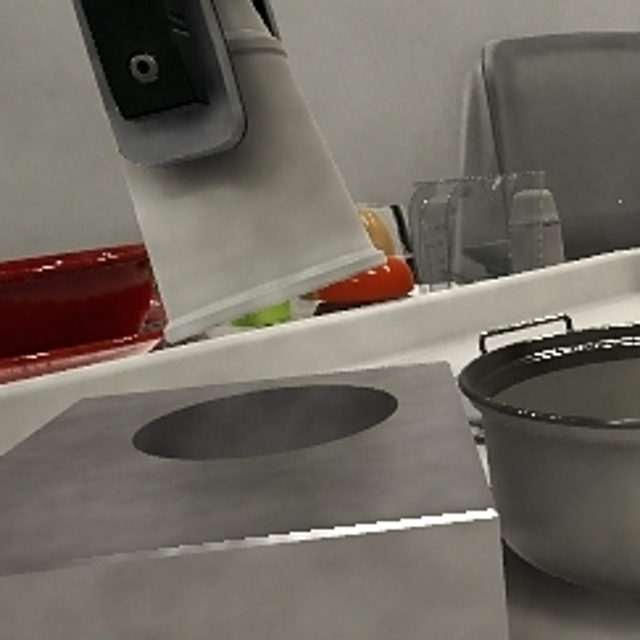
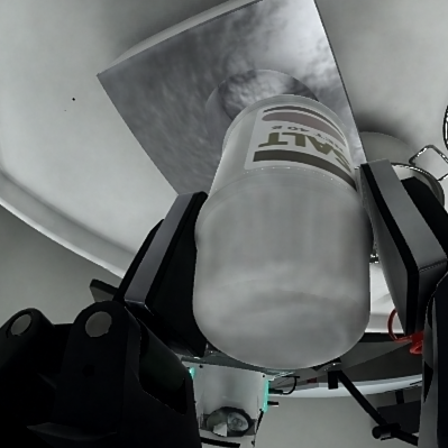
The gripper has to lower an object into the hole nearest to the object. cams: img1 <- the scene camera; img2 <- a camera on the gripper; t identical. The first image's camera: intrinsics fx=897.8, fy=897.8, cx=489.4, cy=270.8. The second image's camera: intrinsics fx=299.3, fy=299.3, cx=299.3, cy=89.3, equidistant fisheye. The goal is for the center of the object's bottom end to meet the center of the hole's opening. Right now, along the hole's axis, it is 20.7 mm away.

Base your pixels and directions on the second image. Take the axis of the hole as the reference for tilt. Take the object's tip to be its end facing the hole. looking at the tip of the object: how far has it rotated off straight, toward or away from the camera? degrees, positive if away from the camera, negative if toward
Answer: +16°

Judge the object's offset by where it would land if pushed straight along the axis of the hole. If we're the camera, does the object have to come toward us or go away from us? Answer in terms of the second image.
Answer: away from us

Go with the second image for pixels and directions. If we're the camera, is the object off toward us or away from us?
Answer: toward us

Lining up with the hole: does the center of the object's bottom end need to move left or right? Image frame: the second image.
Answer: left

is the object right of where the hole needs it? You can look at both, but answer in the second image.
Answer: yes

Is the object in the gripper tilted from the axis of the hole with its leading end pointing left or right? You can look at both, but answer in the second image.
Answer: right

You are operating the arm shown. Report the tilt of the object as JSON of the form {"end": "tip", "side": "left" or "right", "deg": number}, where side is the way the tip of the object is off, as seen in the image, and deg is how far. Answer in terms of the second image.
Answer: {"end": "tip", "side": "right", "deg": 2}
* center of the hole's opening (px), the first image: [269, 417]
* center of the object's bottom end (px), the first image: [281, 302]
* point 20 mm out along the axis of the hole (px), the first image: [258, 315]
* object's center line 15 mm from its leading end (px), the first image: [254, 233]
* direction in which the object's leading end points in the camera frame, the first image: [0.35, 0.94, 0.05]
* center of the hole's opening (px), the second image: [263, 125]
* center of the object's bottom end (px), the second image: [287, 157]
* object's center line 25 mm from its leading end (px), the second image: [284, 194]
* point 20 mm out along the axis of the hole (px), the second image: [258, 156]
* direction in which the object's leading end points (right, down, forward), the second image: [-0.01, -0.20, 0.98]
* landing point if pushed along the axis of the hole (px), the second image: [288, 124]
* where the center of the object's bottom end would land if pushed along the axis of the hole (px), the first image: [292, 403]

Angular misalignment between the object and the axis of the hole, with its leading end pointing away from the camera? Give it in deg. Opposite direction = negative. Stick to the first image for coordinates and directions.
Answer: -7

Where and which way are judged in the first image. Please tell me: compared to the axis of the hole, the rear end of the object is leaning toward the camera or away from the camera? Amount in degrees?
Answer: away, 7 degrees

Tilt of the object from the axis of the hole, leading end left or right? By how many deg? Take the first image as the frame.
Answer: right, 14 degrees

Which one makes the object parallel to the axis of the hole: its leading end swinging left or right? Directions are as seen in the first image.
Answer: left
